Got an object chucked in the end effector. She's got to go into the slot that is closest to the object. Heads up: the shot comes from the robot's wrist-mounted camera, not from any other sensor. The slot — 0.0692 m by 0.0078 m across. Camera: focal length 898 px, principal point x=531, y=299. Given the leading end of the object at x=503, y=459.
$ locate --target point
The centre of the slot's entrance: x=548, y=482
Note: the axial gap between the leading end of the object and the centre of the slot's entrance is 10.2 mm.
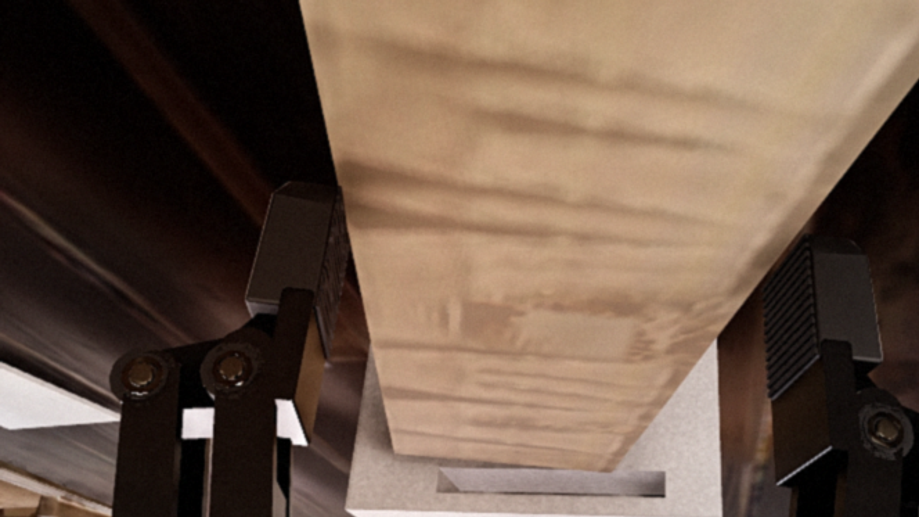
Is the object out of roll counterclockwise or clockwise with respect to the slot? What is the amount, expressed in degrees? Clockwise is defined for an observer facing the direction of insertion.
1° clockwise
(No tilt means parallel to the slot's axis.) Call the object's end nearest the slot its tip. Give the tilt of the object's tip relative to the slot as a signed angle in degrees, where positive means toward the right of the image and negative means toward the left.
-15°
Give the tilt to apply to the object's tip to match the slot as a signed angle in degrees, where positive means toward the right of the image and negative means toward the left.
+15°
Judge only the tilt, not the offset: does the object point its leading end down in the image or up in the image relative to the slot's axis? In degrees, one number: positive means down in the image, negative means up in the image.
-3
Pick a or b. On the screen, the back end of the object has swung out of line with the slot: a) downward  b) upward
a
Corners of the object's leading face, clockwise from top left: x=395, y=445, x=611, y=465, x=611, y=473, x=394, y=453
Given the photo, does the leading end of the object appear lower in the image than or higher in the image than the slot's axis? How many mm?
5 mm higher
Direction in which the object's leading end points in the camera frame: [-0.09, 0.39, 0.91]
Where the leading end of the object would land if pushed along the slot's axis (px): x=510, y=468
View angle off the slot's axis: 17°
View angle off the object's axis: 14°
